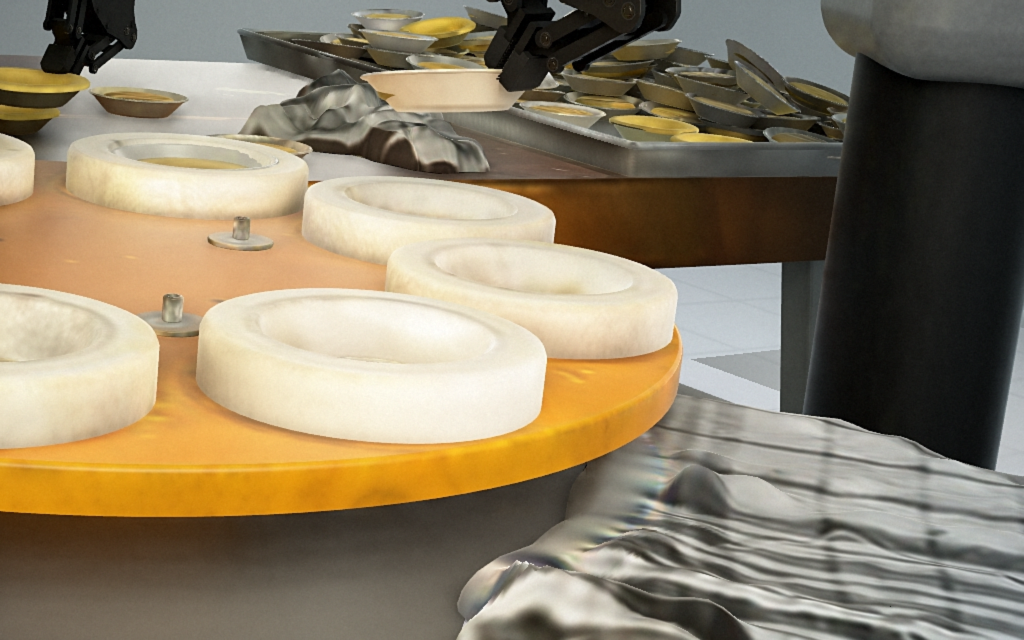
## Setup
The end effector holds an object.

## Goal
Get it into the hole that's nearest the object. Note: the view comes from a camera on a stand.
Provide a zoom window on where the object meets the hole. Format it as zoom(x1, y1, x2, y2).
zoom(310, 0, 660, 350)
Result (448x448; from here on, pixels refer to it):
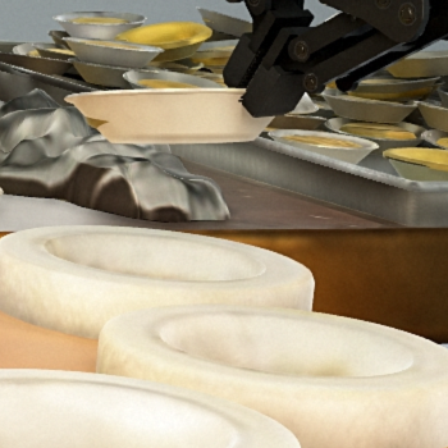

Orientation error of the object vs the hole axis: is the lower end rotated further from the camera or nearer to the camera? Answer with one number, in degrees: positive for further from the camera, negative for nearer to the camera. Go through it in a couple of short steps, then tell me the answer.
If it were straight, the object would be seen about 83° from end-on
It's seen about 92° from end-on
Its rear end leans 92 - 83 = 9° further from the camera, so its lower end points nearer to the camera
Answer: -9

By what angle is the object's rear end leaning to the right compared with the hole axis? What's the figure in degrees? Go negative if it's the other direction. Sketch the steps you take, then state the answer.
Lower end at (182, 141)
10 mm back along its center line: (181, 110)
If it were straight, that would be at (185, 110)
The difference has a component of 3.8 px to the left
At about 3.11 px/mm, that's 3.8 / 3.11 = 1.2 mm
Its rear end leans asin(1.2 / 10) = 7° that way, so its lower end points to the right
Answer: -7
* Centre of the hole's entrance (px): (155, 258)
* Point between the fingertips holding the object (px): (245, 113)
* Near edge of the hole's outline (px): (152, 277)
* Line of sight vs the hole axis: 80°
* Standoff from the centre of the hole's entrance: 37.5 mm
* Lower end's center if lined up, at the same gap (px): (166, 142)
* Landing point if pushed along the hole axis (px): (170, 255)
